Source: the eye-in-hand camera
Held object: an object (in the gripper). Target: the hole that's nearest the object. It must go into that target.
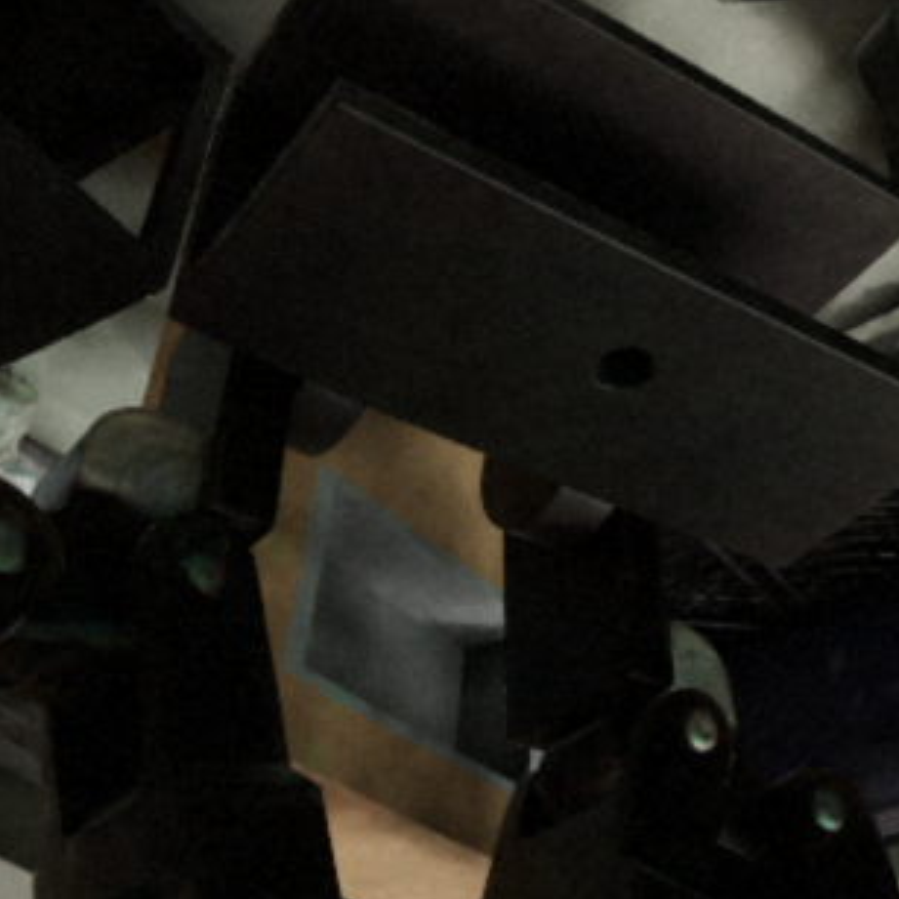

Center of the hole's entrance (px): (434, 646)
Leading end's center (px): (389, 452)
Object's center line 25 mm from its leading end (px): (512, 346)
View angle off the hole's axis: 55°
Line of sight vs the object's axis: 44°
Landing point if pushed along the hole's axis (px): (333, 475)
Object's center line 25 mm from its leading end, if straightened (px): (562, 380)
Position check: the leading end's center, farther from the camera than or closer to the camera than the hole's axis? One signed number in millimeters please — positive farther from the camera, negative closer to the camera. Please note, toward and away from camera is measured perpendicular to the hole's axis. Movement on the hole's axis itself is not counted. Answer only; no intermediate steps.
-8.3
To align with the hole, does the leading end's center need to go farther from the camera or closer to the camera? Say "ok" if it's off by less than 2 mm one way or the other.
Farther
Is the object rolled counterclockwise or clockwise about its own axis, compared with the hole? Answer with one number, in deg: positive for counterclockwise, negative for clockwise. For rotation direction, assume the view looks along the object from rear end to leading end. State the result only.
1
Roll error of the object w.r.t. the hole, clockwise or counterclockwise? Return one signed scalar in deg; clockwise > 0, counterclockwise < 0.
-1
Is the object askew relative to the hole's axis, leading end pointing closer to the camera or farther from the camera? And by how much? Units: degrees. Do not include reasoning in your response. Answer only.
14° farther
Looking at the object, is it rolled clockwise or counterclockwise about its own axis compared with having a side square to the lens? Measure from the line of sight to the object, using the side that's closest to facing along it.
Counterclockwise
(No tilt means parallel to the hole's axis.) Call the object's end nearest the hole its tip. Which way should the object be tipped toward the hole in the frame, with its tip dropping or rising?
rising
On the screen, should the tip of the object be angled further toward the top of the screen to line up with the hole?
Yes
